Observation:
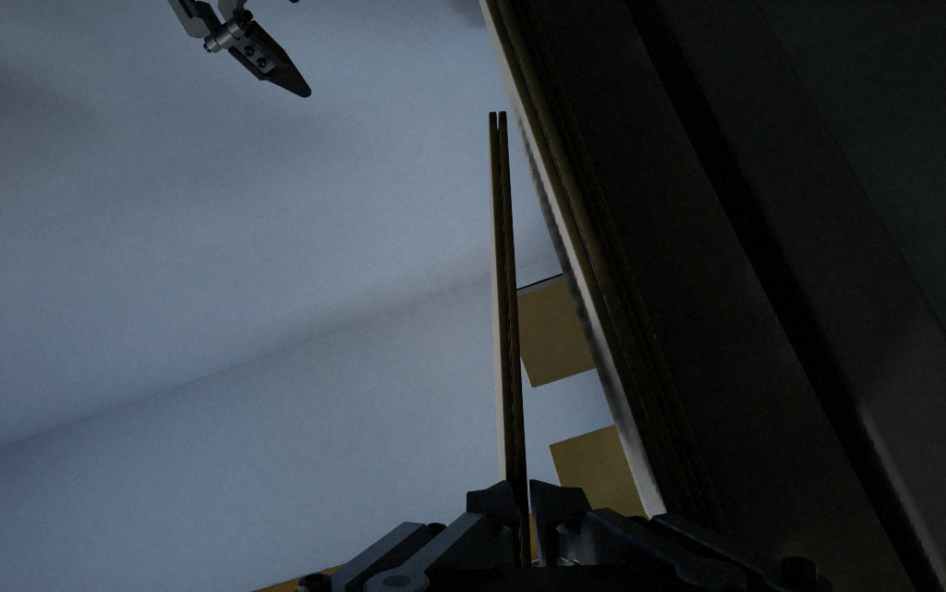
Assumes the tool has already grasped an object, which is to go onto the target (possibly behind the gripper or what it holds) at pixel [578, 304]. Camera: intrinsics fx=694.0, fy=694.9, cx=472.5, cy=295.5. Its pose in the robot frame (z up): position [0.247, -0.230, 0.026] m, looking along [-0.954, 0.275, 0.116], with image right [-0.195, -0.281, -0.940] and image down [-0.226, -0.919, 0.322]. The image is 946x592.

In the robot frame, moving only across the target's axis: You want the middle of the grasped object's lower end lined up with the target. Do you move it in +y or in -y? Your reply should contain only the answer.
+y

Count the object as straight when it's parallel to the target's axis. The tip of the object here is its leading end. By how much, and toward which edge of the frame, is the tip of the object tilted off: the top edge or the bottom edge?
16° toward the bottom edge

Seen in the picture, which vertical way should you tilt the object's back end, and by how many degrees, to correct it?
Down, 16°

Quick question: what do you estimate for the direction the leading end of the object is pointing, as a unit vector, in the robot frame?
[-0.17, -0.25, -0.95]

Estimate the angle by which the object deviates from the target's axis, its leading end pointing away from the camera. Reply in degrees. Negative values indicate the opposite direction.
8

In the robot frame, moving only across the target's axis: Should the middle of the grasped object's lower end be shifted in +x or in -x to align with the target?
+x

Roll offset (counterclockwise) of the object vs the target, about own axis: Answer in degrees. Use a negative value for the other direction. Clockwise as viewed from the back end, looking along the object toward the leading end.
2

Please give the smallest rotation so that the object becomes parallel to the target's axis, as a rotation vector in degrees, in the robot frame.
[14, -10, 0]
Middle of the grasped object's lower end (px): (512, 396)
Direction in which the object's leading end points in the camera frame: [1.00, -0.04, -0.01]
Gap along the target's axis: 43.0 mm
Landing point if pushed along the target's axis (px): (600, 368)
